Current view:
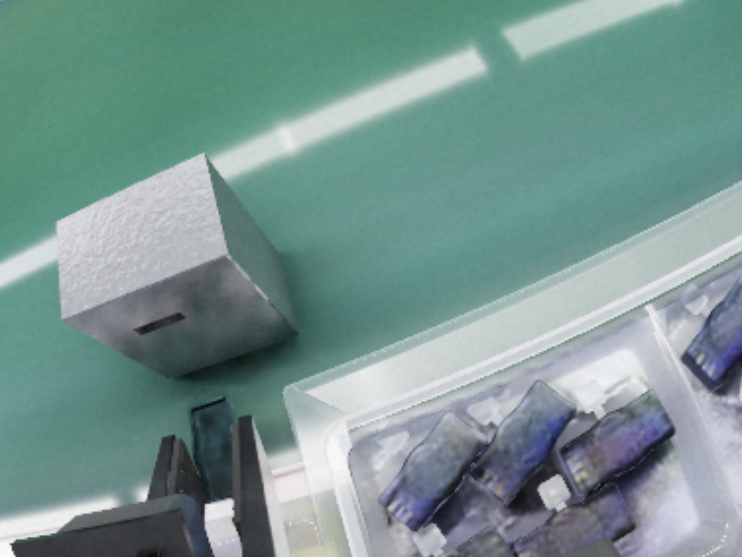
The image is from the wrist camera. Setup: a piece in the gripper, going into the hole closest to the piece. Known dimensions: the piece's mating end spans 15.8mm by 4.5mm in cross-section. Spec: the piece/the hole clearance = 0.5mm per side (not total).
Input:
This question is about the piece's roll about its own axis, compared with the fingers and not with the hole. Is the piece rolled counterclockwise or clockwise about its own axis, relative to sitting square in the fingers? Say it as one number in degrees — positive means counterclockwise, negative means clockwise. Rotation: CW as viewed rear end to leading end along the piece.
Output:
11
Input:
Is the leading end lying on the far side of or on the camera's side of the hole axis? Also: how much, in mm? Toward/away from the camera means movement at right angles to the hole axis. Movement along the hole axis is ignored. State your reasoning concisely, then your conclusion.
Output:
Leading end at [209, 401], hole at [159, 324]
Gap along the axis ≈ 22.4 mm
Pushed straight in, it lands at [198, 340]
Its miss has a component of 22.8 px away from the camera
Scale that way ≈ 1.28 px/mm
Offset = 22.8 / 1.28 = 17.8 mm
Final answer: 17.8 mm to the far side
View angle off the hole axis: 64°
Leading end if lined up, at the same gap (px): [170, 390]
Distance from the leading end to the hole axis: 21.3 mm
